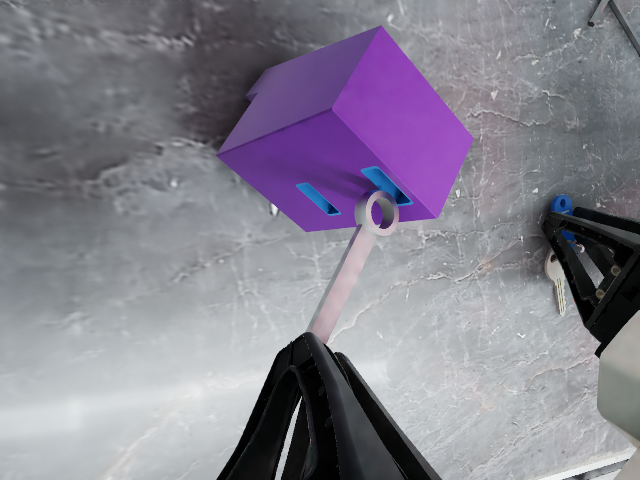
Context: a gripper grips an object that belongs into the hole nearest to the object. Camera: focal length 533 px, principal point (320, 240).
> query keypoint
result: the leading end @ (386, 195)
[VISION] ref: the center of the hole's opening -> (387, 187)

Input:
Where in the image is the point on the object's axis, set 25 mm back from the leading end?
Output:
(358, 252)
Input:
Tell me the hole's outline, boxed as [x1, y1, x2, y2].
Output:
[362, 167, 411, 204]
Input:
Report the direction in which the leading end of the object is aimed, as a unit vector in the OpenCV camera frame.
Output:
[0.43, -0.83, 0.37]
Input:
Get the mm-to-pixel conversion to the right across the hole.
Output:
2.8
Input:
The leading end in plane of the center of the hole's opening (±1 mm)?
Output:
yes
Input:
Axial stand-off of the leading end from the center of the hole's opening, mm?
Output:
0.7 mm
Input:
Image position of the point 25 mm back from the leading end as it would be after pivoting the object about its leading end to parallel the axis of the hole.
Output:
(357, 252)
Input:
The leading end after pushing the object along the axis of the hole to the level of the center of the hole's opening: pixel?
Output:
(386, 193)
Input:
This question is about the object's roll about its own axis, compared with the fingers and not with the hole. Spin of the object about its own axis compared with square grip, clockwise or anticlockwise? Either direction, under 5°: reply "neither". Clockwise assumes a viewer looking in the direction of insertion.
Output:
neither
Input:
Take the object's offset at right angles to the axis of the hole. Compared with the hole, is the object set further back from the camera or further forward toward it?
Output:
Further back
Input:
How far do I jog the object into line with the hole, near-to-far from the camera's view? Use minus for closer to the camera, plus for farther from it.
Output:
-4.2 mm
